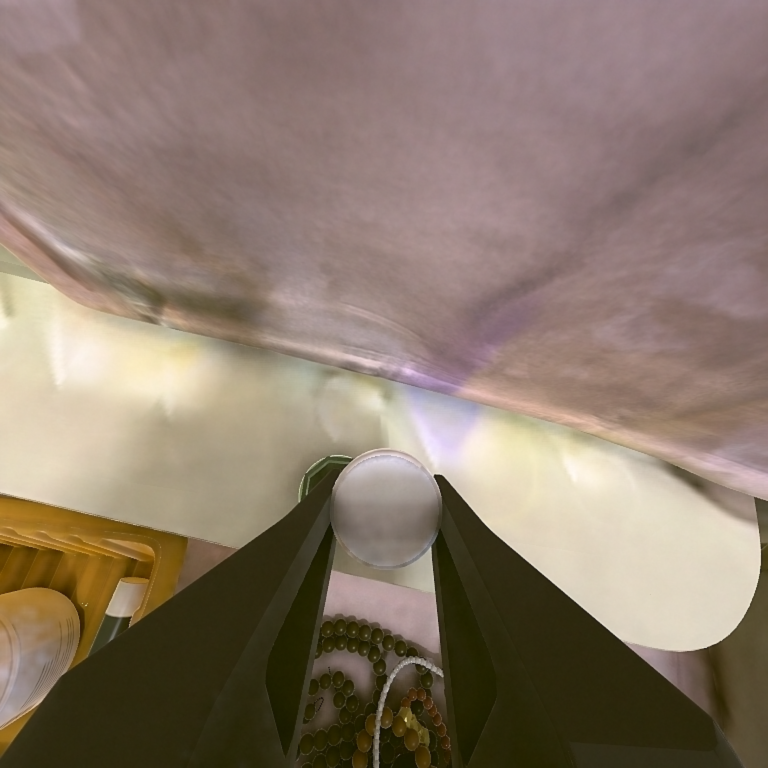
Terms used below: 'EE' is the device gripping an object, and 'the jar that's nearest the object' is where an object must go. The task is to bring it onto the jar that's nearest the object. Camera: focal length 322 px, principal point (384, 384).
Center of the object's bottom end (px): (385, 502)
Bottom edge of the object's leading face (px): (385, 559)
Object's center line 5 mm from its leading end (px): (385, 505)
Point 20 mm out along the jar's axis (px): (336, 487)
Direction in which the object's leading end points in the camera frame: [0.00, 0.18, 0.98]
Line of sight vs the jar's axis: 4 degrees

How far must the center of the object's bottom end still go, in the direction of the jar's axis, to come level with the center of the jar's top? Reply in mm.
Can't tell exactly when looking along the axis: roughly 10 to 23 mm. A look from the side would help.
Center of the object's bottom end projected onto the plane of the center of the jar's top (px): (378, 504)
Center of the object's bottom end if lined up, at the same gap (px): (336, 486)

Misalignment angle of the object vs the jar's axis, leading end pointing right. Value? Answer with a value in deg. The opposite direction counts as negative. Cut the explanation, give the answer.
7

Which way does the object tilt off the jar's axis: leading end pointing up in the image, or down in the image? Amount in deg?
Up, 12 degrees

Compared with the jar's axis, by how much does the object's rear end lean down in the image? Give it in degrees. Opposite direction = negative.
12

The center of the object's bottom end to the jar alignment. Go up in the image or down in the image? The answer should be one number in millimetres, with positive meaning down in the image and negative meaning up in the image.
-4.3

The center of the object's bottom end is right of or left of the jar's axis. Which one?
Right

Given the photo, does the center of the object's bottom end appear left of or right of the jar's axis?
Right
